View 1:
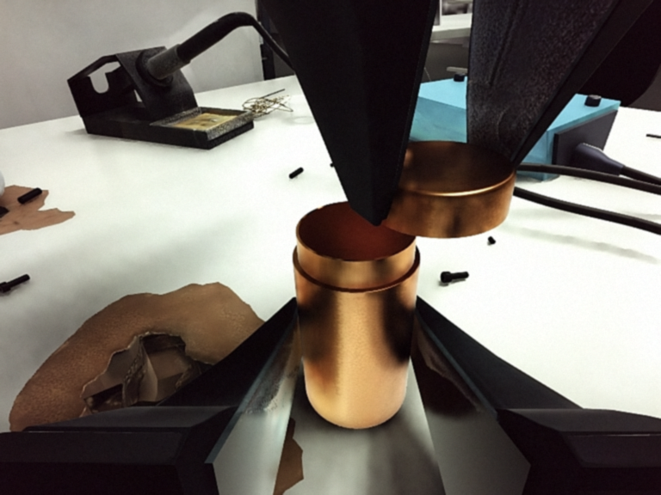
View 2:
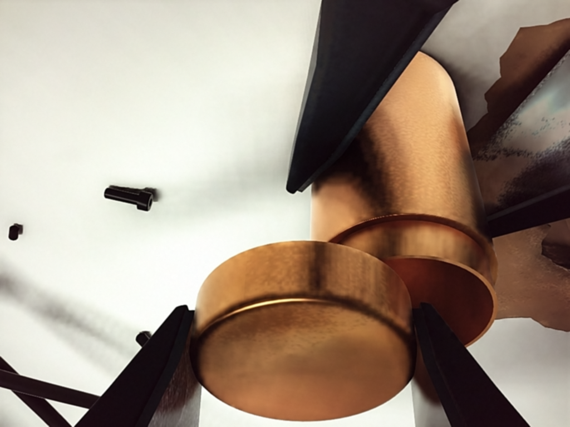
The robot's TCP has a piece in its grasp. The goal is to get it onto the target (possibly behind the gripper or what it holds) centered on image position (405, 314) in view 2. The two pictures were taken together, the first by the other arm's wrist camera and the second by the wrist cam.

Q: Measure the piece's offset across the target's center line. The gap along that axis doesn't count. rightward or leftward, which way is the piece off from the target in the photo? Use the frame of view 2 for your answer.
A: leftward
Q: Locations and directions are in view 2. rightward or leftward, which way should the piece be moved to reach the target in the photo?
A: rightward
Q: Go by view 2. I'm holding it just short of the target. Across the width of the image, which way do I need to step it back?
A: To the right.
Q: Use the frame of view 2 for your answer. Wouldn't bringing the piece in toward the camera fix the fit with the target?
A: No
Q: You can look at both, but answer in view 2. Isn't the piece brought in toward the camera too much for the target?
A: Yes
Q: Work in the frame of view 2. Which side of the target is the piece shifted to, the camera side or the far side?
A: The camera side, 9.5 mm.
